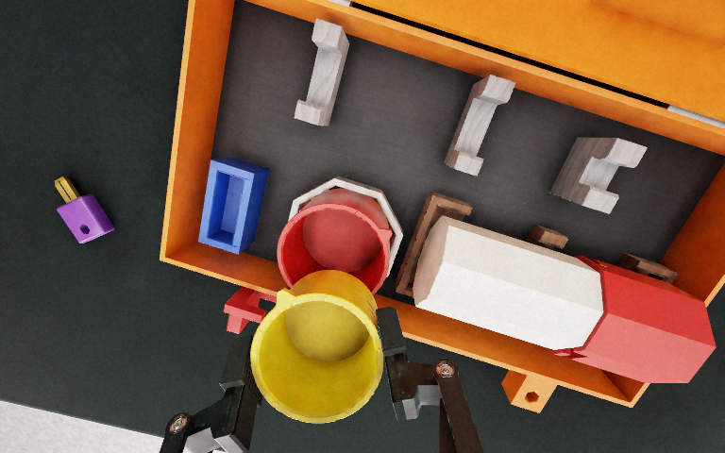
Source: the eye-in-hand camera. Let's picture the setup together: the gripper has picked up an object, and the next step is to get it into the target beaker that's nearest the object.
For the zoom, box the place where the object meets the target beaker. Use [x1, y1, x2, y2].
[180, 123, 510, 453]
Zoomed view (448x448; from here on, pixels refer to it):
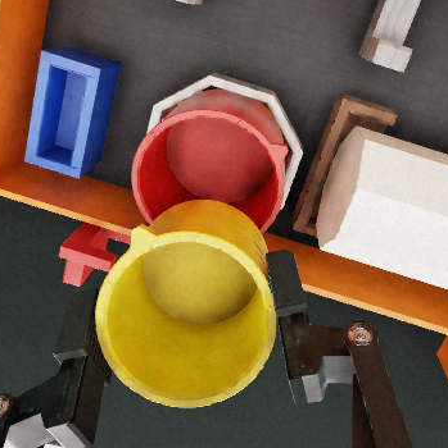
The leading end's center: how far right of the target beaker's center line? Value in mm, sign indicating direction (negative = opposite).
8.8
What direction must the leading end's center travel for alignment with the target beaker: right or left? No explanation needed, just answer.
left
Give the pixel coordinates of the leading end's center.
[203, 264]
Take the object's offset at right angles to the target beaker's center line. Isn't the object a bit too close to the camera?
No
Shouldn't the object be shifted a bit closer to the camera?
Yes
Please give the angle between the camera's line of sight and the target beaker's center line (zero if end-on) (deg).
25°
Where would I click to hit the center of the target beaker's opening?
[206, 185]
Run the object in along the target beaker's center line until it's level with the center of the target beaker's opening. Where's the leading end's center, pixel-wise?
[206, 253]
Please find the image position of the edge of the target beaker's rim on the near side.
[229, 121]
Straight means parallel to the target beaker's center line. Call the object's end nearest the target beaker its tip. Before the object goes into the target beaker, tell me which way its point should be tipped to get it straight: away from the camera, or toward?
Toward
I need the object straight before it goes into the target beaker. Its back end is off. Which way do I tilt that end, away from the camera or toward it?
Away from the camera.
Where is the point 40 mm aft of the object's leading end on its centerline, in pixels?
[187, 315]
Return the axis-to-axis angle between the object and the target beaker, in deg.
14°
